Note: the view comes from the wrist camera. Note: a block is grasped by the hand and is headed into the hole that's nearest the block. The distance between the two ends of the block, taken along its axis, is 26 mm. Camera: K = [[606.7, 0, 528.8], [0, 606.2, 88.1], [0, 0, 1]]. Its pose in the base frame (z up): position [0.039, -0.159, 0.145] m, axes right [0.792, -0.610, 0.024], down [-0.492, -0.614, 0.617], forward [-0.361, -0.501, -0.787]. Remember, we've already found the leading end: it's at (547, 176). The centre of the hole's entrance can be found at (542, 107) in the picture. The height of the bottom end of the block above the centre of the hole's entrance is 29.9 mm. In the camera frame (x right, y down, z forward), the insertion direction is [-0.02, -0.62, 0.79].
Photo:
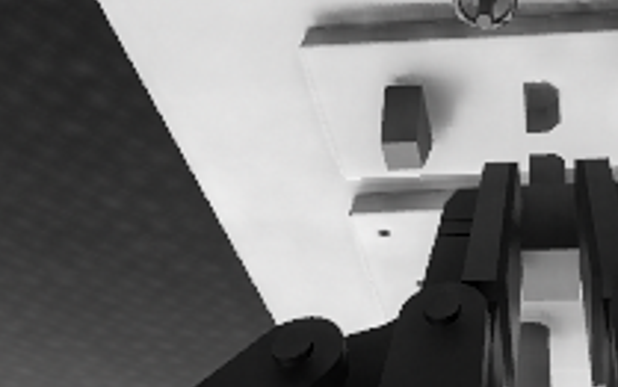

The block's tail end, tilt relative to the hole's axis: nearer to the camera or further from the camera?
Further
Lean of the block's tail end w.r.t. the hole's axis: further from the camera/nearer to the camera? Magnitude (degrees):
Further, 6°
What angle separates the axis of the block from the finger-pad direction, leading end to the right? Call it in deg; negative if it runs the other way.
0
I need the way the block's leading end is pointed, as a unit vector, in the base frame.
[0.08, 0.07, -0.99]
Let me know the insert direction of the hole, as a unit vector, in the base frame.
[0.00, 0.00, -1.00]
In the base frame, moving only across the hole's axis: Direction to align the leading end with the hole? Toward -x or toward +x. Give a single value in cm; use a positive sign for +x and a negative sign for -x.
-0.22
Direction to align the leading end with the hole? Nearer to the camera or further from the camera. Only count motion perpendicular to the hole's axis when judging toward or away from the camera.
Further
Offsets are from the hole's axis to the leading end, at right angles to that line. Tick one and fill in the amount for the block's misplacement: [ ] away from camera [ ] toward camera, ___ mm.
Toward camera, 3.8 mm
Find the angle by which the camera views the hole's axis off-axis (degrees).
40°
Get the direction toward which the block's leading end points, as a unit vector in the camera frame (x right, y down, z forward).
[0.00, -0.70, 0.72]
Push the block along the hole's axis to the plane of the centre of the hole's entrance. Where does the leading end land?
(542, 97)
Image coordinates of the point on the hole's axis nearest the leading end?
(548, 187)
